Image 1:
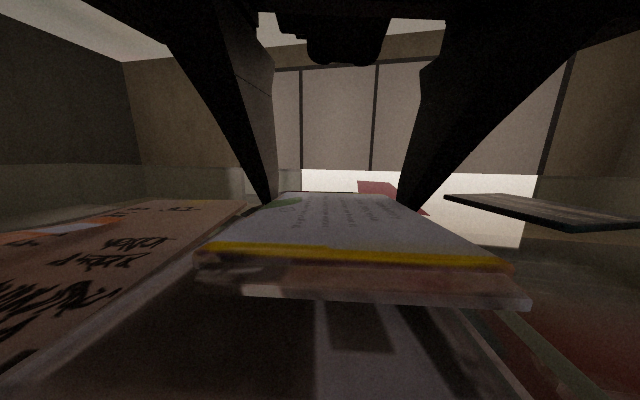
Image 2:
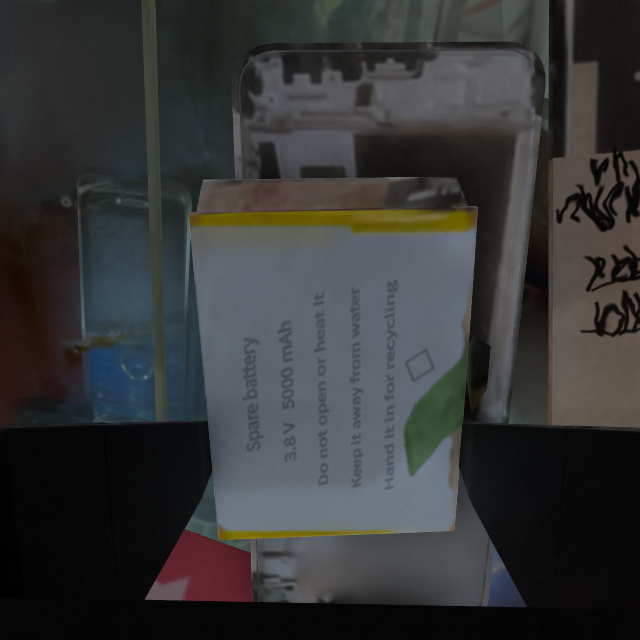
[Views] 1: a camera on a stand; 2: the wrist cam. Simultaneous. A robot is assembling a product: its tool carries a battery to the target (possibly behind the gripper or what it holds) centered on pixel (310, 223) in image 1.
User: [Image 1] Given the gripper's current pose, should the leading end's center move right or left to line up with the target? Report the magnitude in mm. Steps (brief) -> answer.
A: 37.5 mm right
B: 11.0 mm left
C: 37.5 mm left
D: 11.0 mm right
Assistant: Leading end at (337, 220), target at (310, 223)
Gap along the axis ≈ 3.2 mm
Pushed straight on, it lands at (337, 228)
Its miss has a component of 27.0 px right
Scale that way ≈ 2.46 px/mm
Offset = 27.0 / 2.46 = 11.0 mm
=> B
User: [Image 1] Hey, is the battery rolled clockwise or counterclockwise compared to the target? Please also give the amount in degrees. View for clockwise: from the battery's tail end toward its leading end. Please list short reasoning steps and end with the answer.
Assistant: Across its leading end, its midline runs from (261, 217) to (416, 223)
Matched to the target, that would run from (261, 217) to (417, 223)
So it's rolled about 1° counterclockwise
=> Counterclockwise, 1 deg
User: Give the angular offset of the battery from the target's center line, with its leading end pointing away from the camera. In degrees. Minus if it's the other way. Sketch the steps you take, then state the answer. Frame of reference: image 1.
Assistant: If it were straight, the battery would be seen about 71° from end-on
It's seen about 73° from end-on
Its tail end leans 73 - 71 = 2° away from the camera, so its leading end points toward the camera
=> -2
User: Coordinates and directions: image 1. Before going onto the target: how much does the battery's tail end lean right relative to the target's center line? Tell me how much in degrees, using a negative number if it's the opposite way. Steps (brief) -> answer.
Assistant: Leading end at (337, 220)
10 mm back along its center line: (338, 195)
If it were straight, that would be at (338, 195)
The difference has a component of 0.2 px right
At about 2.64 px/mm, that's 0.2 / 2.64 = 0.1 mm
Its tail end leans asin(0.1 / 10) = 1° that way, so its leading end points left
=> 1
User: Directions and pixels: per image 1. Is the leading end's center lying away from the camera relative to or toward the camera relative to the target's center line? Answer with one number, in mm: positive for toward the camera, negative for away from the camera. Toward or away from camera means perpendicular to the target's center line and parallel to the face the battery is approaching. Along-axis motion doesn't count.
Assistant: 4.6
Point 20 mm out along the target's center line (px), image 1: (310, 175)
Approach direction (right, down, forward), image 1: [-0.01, 0.97, 0.23]
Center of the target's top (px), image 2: (379, 382)
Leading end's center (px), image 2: (334, 371)
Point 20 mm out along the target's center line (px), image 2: (391, 419)
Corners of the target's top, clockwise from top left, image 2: (227, 38), (553, 40), (488, 628), (252, 631)
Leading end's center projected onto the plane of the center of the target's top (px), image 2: (334, 366)
